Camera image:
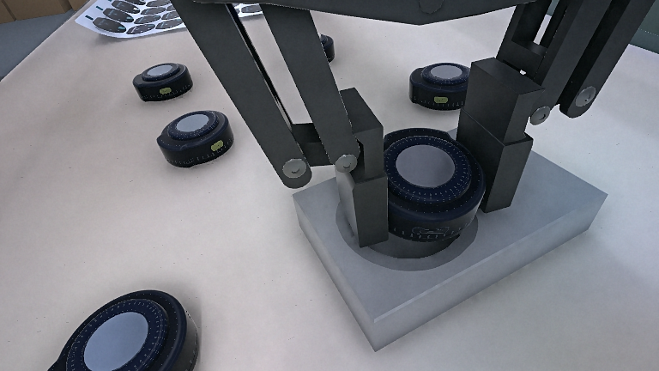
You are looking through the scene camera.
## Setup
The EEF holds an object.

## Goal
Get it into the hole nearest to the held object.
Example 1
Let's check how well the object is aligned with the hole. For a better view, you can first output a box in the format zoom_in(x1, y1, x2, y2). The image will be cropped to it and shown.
zoom_in(290, 90, 550, 350)
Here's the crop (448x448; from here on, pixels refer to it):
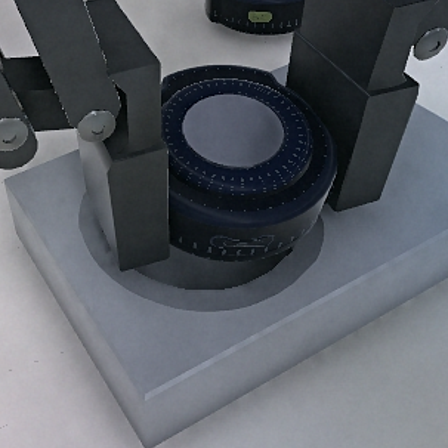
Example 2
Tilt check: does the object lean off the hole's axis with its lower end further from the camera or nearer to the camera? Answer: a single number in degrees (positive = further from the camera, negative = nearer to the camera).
8.4
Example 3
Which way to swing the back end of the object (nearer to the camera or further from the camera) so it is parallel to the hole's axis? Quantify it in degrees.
Further, 8.4°
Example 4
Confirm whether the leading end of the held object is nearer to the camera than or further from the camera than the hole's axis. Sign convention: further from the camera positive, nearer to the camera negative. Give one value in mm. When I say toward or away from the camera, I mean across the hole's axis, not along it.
2.3
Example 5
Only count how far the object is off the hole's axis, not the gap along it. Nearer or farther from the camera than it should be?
farther
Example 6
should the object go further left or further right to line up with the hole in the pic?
further left
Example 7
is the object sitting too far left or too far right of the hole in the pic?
too far right
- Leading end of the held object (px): [221, 176]
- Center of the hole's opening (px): [195, 207]
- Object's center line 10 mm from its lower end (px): [229, 134]
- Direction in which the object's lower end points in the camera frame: [0.07, 0.63, 0.77]
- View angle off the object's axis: 39.0°
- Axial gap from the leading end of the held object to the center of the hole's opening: 4.9 mm
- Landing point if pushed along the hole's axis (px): [219, 198]
